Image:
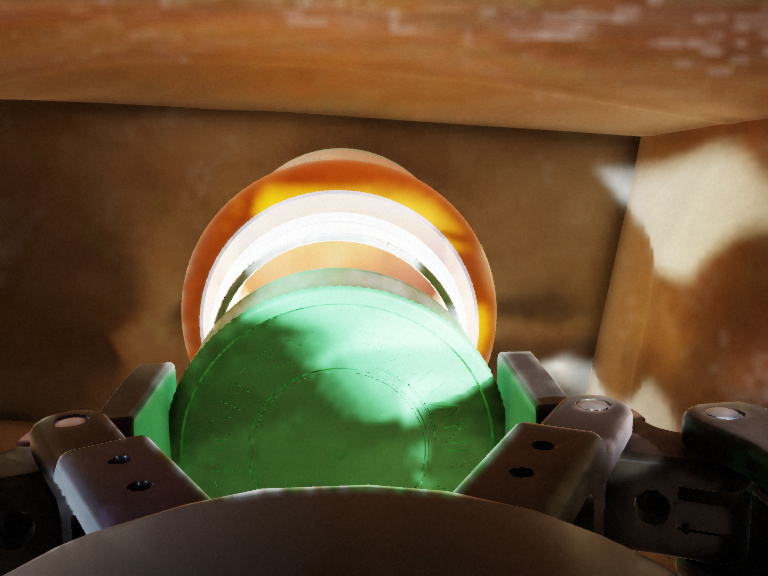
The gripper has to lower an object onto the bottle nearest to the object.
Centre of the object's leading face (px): (338, 415)
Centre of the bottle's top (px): (338, 360)
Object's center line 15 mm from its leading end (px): (338, 444)
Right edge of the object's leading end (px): (488, 418)
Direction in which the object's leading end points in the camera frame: [-0.07, -0.25, 0.97]
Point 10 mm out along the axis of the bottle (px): (338, 372)
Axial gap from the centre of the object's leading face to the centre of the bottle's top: 11 mm
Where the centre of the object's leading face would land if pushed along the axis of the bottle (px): (338, 400)
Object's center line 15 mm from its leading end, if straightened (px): (337, 440)

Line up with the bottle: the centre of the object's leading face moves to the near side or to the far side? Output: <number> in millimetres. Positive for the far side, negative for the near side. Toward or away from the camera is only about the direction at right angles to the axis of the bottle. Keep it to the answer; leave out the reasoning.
-10

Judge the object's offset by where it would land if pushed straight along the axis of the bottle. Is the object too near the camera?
No

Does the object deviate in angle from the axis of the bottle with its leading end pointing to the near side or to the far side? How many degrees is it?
Near side, 3.9°

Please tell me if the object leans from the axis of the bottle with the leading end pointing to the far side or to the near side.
Near side
